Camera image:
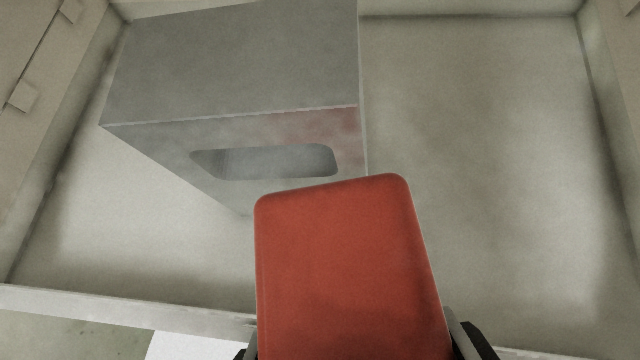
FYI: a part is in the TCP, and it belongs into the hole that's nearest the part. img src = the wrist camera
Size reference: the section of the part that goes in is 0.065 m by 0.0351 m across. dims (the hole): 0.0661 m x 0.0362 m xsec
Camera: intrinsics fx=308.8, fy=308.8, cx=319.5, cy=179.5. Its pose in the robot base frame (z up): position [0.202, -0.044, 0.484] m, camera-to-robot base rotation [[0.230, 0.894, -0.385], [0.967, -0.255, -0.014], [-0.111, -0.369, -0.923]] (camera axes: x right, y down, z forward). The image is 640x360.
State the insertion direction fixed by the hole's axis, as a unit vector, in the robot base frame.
[-0.97, 0.25, 0.00]

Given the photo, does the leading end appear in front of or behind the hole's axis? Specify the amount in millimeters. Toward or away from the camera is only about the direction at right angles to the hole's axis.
In front, 5 mm

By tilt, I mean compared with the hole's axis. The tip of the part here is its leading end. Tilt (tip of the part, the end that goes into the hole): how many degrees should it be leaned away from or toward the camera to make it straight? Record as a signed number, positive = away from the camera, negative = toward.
-5°

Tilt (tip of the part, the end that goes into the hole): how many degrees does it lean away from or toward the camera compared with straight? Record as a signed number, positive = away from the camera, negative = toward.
5°

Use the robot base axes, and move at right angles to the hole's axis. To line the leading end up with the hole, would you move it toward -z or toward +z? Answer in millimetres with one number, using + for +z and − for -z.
1

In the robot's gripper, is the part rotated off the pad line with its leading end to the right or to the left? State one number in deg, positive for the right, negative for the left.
-1

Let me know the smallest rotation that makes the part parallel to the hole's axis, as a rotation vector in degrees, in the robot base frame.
[1, 3, -9]

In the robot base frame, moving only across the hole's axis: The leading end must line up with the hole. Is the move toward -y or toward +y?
-y

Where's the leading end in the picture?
(330, 192)

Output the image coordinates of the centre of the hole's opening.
(266, 164)

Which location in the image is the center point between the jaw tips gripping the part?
(352, 324)

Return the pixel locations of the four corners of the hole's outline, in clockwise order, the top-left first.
(180, 151), (330, 142), (340, 176), (219, 181)

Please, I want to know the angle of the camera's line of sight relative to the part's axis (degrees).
67°

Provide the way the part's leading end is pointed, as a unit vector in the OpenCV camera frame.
[-0.12, -0.90, 0.43]

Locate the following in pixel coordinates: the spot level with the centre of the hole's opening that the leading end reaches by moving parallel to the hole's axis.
(330, 164)
